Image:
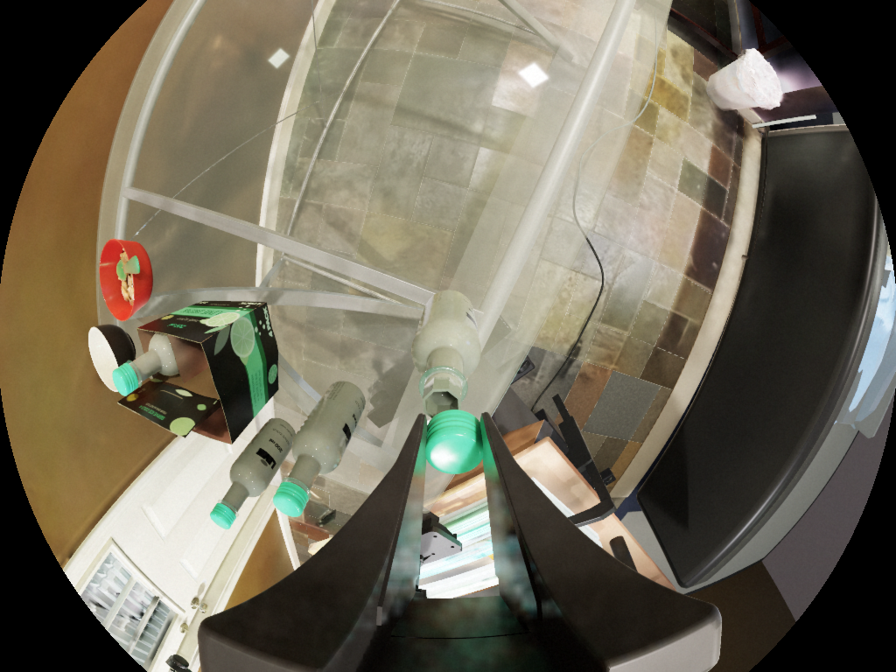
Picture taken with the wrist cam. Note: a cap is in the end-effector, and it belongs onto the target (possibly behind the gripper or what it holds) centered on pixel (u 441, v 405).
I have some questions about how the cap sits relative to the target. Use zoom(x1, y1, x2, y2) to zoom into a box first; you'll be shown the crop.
zoom(410, 360, 510, 460)
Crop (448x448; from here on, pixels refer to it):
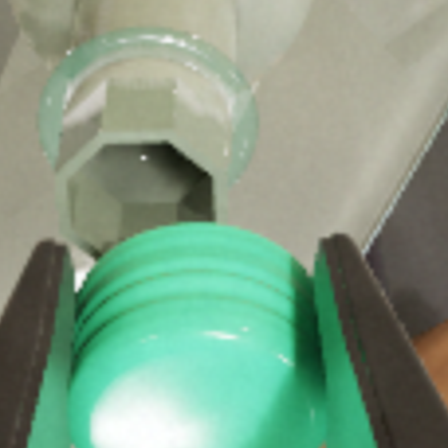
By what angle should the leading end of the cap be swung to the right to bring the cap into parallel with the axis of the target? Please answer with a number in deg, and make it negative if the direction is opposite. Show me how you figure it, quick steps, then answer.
Leading end at (197, 321)
10 mm back along its center line: (198, 384)
If it were straight, that would be at (196, 383)
The difference has a component of 2.1 px to the right
At about 10.36 px/mm, that's 2.1 / 10.36 = 0.2 mm
Its rear end leans asin(0.2 / 10) = 1° that way, so its leading end points to the left
Answer: 1
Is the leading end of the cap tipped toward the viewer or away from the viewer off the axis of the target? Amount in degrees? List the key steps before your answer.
Leading end at (197, 321)
10 mm back along its center line: (198, 384)
If it were straight, that would be at (196, 383)
The difference has a component of 1.6 px away from the viewer
At about 7.63 px/mm, that's 1.6 / 7.63 = 0.2 mm
Its rear end leans asin(0.2 / 10) = 1° that way, so its leading end points toward the viewer
Answer: Toward, 1°
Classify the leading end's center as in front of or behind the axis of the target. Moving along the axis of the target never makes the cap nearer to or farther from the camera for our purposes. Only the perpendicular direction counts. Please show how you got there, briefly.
Leading end at (197, 321), target at (141, 203)
Gap along the axis ≈ 15.2 mm
Pushed straight on, it lands at (198, 238)
Its miss has a component of 32.2 px away from the viewer
Scale that way ≈ 7.35 px/mm
Offset = 32.2 / 7.35 = 4.4 mm
Answer: Behind
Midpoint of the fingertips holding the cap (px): (185, 254)
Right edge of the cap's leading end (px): (321, 323)
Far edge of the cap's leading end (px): (191, 410)
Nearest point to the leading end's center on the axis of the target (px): (135, 284)
